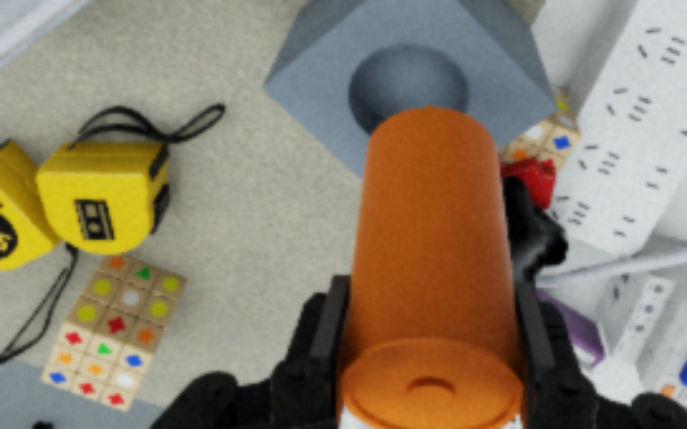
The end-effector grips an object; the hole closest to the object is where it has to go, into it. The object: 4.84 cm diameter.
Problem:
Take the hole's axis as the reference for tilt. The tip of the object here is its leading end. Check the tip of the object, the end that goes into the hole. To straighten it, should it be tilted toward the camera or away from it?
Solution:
Away from it
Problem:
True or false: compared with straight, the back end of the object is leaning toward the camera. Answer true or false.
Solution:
false
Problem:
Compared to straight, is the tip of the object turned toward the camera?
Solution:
Yes
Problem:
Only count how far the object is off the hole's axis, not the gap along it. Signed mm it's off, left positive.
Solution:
-9.8 mm
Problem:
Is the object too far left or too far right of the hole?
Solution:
right
